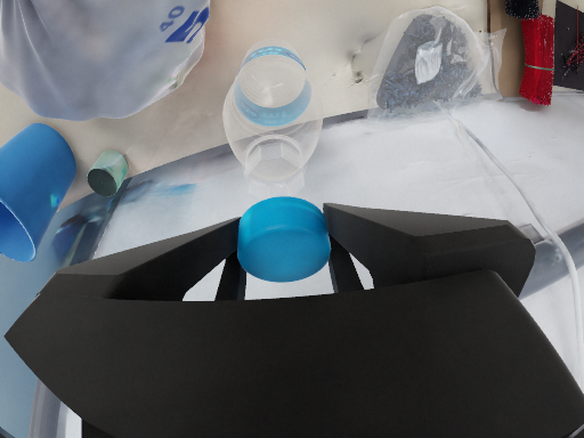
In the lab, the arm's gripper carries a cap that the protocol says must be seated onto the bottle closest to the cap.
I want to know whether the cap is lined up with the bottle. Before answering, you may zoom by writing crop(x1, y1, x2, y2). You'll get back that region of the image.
crop(210, 110, 360, 260)
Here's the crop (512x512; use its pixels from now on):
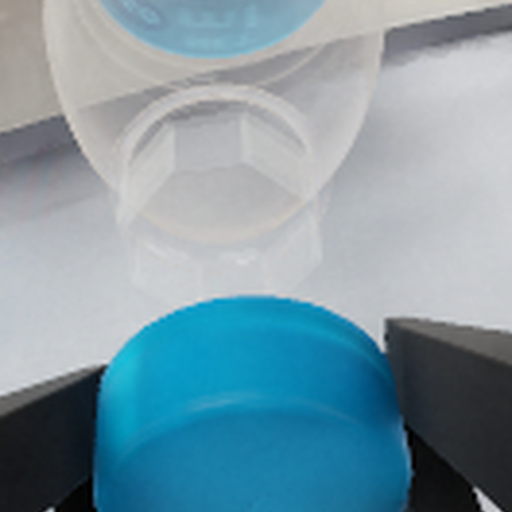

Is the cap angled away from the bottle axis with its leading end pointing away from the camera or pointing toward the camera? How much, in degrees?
1 degree away

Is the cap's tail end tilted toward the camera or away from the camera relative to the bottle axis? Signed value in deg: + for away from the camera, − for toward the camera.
-1

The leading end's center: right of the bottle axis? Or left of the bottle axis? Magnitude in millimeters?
2.1 mm right

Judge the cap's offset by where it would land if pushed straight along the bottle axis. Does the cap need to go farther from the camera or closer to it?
Closer to the camera, by 2.8 mm.

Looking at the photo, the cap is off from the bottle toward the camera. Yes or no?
No
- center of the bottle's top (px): (221, 241)
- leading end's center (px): (247, 406)
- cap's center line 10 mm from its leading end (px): (252, 477)
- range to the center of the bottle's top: 11.9 cm
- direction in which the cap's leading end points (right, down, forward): [-0.07, -0.71, 0.71]
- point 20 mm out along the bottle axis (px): (225, 349)

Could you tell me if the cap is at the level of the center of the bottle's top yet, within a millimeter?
no
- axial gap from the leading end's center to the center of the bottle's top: 26.2 mm
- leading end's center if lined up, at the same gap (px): (227, 389)
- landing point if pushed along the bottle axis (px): (238, 257)
